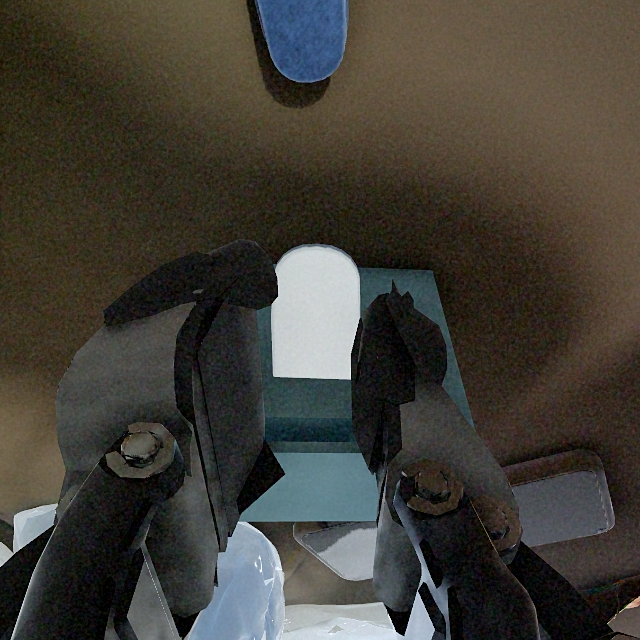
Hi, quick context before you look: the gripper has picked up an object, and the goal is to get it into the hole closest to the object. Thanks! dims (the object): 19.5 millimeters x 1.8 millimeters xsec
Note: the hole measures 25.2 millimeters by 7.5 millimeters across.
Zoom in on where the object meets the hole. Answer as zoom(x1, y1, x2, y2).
zoom(130, 190, 450, 510)
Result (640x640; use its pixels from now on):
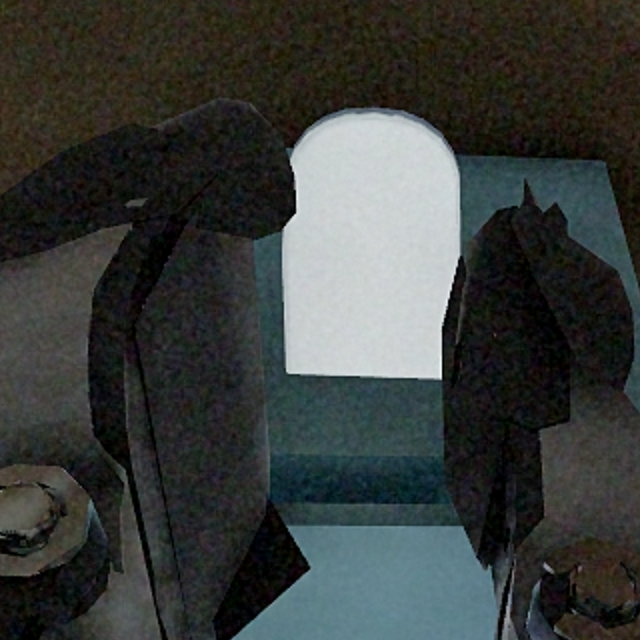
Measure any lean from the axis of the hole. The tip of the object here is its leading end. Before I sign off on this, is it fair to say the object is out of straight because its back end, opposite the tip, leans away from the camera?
Yes
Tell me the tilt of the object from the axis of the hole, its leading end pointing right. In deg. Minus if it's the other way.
5
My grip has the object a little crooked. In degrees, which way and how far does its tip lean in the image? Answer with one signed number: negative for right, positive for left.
-5°
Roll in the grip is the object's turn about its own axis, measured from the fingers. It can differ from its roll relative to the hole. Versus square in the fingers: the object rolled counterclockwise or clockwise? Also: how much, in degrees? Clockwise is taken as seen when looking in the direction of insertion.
0°
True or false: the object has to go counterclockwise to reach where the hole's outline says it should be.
True.
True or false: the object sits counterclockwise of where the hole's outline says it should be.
False.
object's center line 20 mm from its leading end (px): (371, 243)
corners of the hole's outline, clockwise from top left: (260, 454), (448, 456), (453, 504), (259, 502)
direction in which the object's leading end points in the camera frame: [-0.02, 0.75, 0.66]
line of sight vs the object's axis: 43°
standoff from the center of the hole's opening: 23 mm
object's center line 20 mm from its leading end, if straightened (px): (386, 253)
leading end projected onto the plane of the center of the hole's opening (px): (353, 480)
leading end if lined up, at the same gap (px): (371, 370)
